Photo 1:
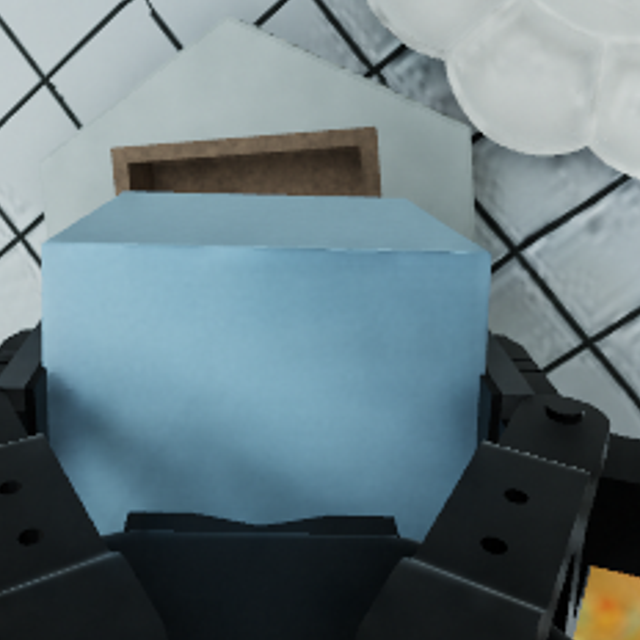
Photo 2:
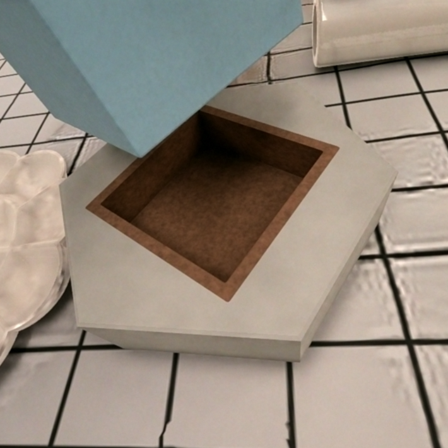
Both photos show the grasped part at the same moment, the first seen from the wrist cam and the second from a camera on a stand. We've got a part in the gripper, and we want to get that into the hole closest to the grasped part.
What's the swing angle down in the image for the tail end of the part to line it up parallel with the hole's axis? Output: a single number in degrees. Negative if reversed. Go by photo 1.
0.9
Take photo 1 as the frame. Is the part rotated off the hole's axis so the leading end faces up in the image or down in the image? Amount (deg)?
down, 0.9 degrees
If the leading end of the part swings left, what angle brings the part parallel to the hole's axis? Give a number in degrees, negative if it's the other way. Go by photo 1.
-12.0
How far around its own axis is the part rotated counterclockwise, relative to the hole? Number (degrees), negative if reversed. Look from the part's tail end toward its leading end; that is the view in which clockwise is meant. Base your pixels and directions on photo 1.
-6.4
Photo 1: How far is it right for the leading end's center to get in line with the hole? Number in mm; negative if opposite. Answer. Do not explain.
-13
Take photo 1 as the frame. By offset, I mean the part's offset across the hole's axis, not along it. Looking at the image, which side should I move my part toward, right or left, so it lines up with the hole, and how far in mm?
Left, 13 mm
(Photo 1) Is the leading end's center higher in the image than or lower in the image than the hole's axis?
lower
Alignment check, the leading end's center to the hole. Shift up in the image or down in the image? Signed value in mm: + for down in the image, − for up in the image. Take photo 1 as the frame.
-5
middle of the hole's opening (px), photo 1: [249, 271]
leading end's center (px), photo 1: [261, 331]
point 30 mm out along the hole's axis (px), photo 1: [225, 296]
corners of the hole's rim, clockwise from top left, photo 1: [126, 162], [360, 145], [377, 384], [150, 383]
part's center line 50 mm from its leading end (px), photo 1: [261, 409]
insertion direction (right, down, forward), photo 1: [0.23, -0.15, 0.96]
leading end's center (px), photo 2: [166, 76]
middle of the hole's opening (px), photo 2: [209, 178]
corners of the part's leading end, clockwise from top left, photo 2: [55, 119], [180, 30], [305, 22], [141, 160]
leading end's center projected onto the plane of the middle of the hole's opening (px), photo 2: [197, 160]
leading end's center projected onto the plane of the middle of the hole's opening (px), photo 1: [289, 290]
